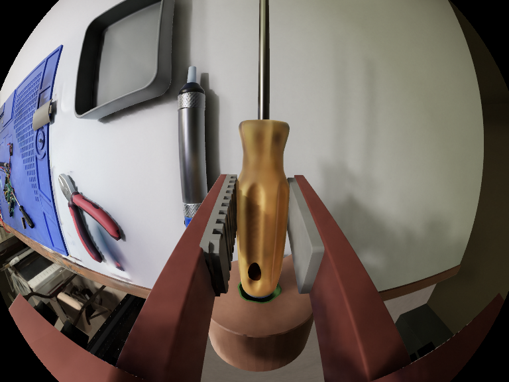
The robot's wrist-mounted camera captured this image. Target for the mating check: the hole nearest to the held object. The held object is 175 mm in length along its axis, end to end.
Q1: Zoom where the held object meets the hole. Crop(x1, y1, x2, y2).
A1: crop(140, 120, 400, 380)
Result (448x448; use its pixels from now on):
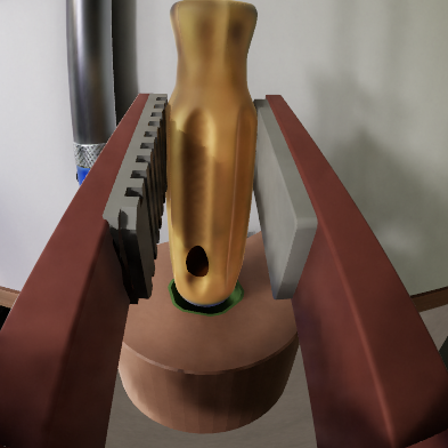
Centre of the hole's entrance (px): (205, 289)
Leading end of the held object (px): (205, 293)
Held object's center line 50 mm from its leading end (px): (210, 127)
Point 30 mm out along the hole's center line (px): (206, 205)
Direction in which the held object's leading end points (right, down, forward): [-0.01, 0.97, 0.26]
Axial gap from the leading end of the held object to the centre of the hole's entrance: 0.36 cm
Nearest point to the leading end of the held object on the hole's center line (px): (205, 281)
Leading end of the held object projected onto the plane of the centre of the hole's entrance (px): (204, 302)
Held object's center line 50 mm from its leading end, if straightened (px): (206, 124)

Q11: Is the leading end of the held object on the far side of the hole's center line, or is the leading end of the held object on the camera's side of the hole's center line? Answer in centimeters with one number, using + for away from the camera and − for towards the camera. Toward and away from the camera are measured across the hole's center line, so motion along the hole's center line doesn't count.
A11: -0.58

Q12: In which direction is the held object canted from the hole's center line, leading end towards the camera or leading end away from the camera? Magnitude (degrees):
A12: Away, 2.7 deg

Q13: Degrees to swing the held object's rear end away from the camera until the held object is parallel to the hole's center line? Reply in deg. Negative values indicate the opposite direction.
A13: 2.7

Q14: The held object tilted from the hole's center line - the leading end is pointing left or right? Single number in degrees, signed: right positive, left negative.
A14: -1.2
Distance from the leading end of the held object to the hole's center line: 0.58 cm
